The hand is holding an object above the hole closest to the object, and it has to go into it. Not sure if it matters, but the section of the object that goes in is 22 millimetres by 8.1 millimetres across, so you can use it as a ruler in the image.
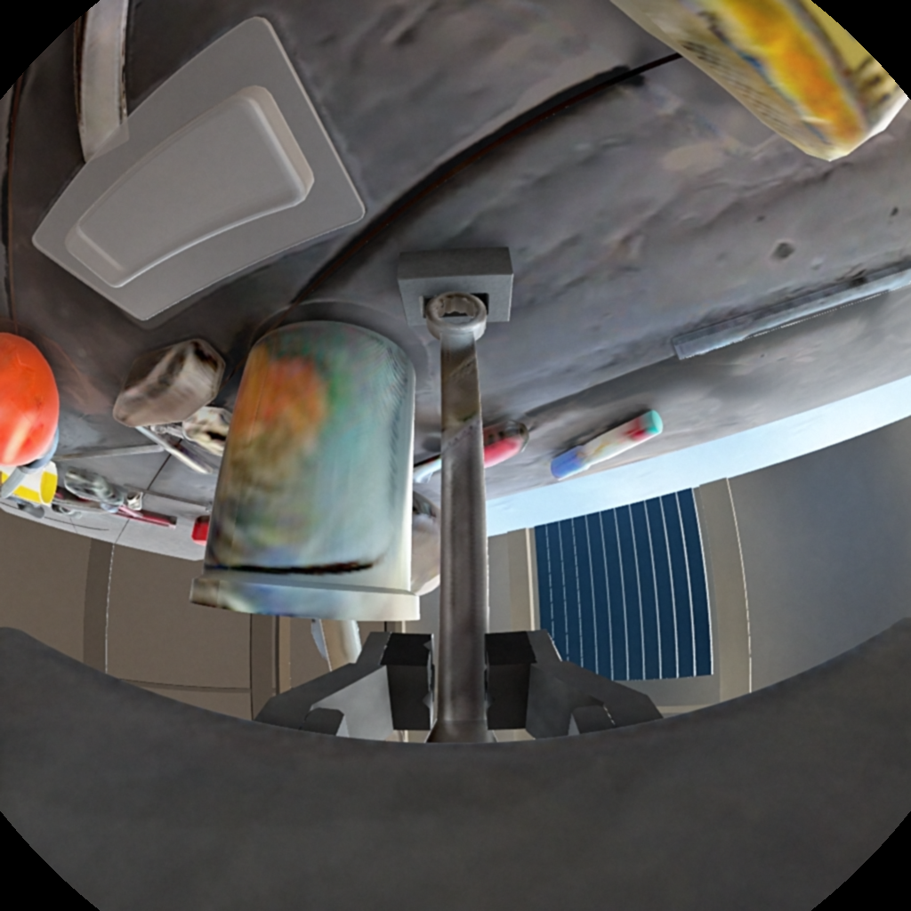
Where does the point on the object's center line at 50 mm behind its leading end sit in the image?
[455, 402]
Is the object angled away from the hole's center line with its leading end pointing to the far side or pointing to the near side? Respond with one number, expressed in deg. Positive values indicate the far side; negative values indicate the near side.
5.8
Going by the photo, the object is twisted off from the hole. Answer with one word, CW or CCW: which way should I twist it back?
CCW
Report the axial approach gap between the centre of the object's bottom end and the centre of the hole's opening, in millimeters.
1.7 mm
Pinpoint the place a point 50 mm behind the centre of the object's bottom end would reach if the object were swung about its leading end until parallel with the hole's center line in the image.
[458, 411]
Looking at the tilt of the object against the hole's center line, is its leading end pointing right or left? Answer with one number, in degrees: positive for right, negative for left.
0.8
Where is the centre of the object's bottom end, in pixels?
[454, 298]
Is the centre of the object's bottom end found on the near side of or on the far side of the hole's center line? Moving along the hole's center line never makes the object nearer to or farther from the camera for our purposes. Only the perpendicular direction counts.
Near side
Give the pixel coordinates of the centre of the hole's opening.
[454, 305]
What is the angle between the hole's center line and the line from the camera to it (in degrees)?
46.4°
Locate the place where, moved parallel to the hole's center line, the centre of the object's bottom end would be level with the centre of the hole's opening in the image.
[454, 295]
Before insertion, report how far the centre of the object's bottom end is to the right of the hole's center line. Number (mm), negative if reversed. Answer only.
0.2
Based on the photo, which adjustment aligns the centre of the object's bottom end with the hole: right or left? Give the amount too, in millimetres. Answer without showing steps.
Left, 0.2 mm
